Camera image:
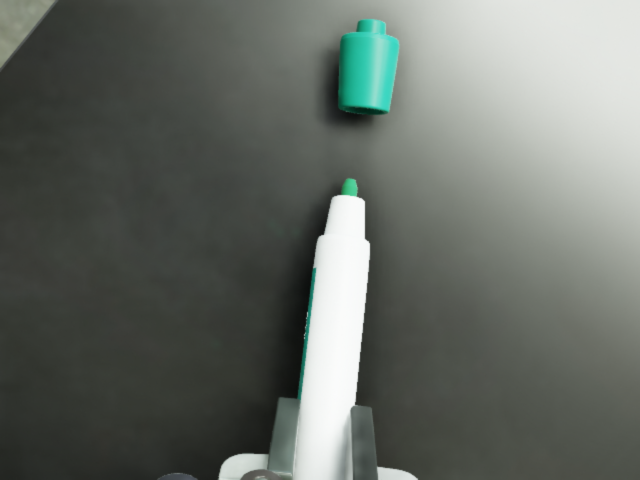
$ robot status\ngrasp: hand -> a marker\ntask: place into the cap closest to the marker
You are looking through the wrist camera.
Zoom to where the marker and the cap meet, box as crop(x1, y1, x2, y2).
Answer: crop(210, 90, 480, 360)
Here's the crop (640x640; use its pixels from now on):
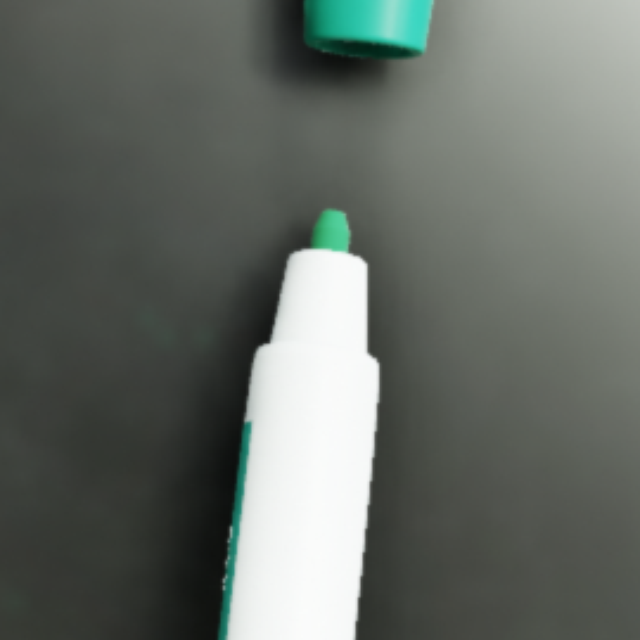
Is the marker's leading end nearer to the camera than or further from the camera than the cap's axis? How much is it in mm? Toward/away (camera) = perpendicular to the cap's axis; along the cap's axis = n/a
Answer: Unclear from this view: somewhere between 5.0 mm nearer and 5.0 mm further. A closer look or another angle would help.
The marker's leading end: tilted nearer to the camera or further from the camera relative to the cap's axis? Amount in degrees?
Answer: further, 15°
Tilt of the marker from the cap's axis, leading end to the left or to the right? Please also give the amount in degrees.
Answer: 0°
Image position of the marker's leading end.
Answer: [333, 212]
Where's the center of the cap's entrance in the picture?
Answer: [364, 49]
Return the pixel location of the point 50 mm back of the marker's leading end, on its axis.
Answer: [293, 568]
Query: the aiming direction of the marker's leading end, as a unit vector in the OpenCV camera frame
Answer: [0.12, -0.97, 0.21]
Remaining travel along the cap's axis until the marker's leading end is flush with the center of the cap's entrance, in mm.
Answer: 22.6 mm
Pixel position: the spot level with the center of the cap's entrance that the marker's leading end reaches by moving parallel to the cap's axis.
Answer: [352, 51]
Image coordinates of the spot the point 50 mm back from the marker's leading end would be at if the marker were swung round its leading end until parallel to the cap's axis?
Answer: [292, 563]
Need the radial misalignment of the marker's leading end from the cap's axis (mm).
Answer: 3.5 mm
